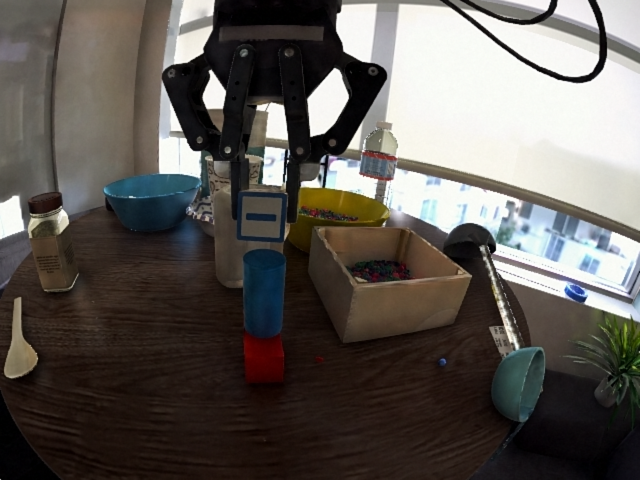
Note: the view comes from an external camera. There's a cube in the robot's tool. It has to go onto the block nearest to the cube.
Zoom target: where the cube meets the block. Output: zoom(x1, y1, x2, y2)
zoom(200, 170, 310, 280)
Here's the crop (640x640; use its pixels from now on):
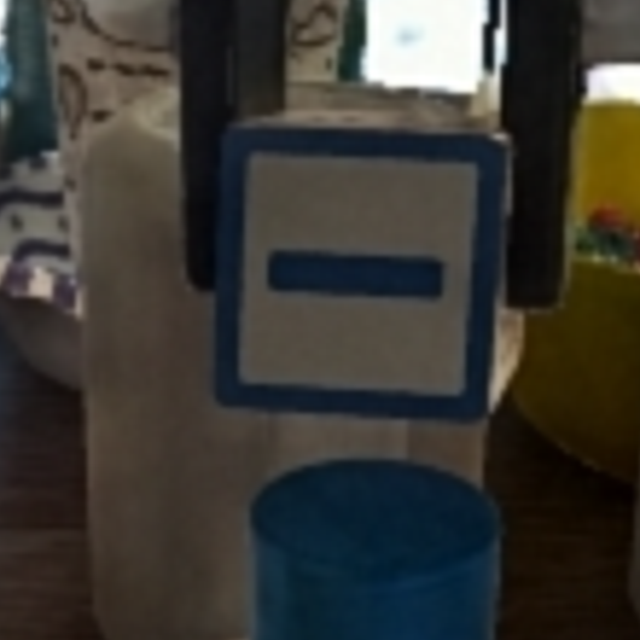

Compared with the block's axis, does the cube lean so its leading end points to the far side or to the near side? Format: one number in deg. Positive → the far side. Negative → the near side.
-10.3

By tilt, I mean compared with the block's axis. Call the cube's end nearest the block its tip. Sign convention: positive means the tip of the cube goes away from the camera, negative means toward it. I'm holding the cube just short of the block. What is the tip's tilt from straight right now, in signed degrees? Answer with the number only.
-10.3
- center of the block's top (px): (375, 509)
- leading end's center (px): (376, 385)
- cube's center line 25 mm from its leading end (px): (383, 162)
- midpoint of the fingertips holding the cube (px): (386, 284)
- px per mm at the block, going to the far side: 3.9
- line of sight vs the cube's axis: 77.4 deg
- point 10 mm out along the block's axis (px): (379, 430)
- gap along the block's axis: 15 mm
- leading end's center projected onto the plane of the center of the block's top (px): (371, 508)
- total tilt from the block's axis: 10.4 deg
